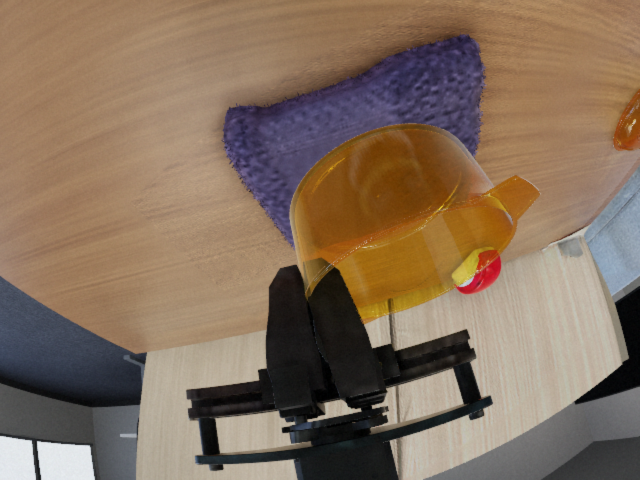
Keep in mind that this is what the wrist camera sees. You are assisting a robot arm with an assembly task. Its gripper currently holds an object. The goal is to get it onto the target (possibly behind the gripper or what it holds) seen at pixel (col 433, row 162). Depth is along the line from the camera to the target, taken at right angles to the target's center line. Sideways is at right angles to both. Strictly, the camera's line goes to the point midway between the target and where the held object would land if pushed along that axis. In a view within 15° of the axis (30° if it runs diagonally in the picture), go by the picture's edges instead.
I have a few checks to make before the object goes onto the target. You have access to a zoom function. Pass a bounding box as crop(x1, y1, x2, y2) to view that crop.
crop(170, 0, 560, 390)
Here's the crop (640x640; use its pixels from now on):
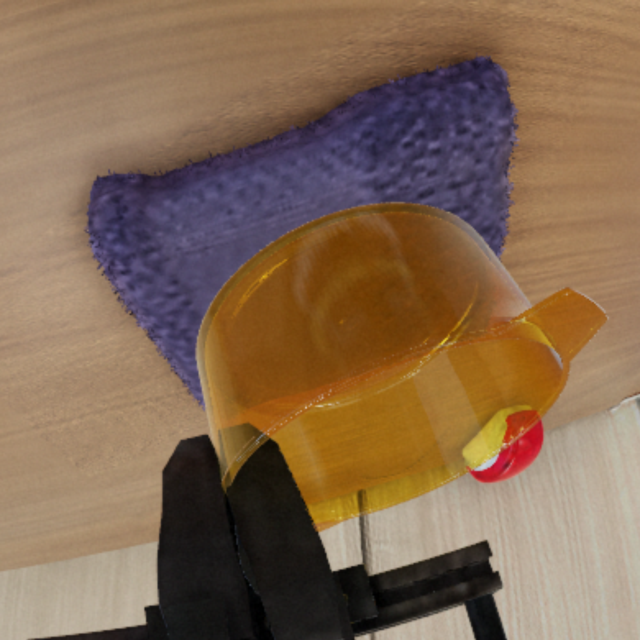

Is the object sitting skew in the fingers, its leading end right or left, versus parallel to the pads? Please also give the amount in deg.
2.7° left

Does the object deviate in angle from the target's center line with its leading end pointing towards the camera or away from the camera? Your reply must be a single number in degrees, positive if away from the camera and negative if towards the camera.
-0.9

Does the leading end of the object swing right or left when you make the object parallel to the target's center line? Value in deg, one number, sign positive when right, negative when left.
-0.6
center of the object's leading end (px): (348, 321)
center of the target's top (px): (432, 266)
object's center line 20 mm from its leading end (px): (376, 385)
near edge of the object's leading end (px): (278, 232)
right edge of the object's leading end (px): (482, 249)
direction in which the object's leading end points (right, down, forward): [-0.24, -0.83, 0.51]
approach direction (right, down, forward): [-0.24, -0.82, 0.53]
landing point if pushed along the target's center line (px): (338, 301)
